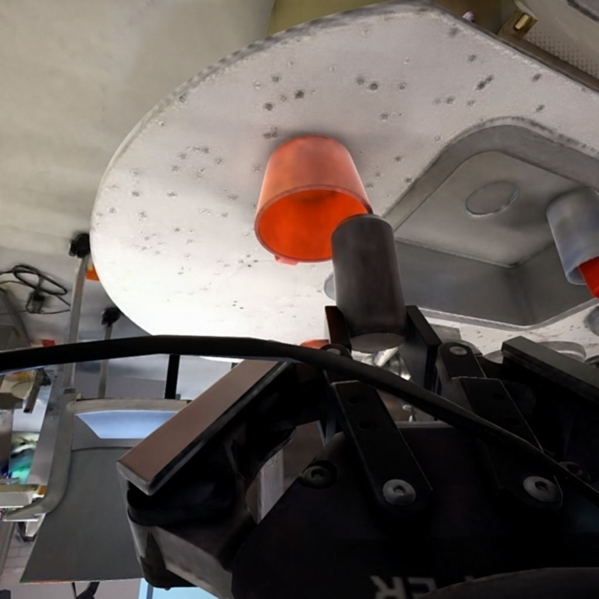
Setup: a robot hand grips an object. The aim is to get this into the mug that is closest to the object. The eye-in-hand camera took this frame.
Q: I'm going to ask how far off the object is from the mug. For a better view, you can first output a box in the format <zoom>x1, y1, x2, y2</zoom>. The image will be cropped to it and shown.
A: <zoom>110, 10, 480, 380</zoom>
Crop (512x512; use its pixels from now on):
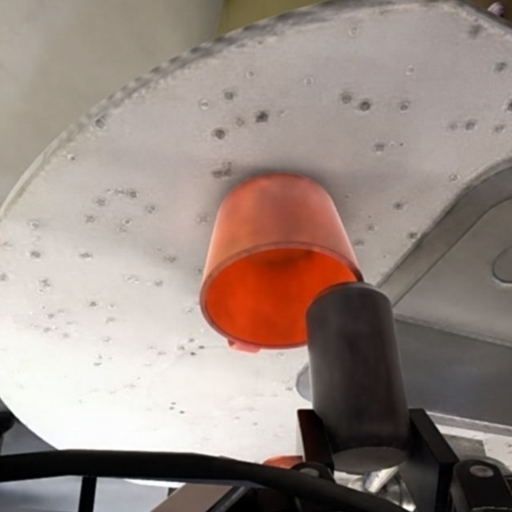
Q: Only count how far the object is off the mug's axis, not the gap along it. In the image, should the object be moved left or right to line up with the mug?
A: Left
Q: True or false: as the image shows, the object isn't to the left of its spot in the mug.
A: True
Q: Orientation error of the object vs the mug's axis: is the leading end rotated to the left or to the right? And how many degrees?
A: Right, 1 degree
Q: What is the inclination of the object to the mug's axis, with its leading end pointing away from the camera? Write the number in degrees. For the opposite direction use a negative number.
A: -4
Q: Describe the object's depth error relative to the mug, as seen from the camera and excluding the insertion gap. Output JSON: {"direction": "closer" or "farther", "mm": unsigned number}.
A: {"direction": "closer", "mm": 4}
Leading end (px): (346, 303)
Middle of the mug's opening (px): (282, 303)
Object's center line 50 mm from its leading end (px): (363, 445)
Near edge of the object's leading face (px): (346, 280)
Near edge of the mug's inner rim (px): (272, 249)
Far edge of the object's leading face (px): (347, 323)
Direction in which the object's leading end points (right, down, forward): [-0.03, -0.91, 0.42]
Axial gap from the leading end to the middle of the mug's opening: 6 mm
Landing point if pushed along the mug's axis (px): (344, 289)
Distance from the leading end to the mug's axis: 22 mm
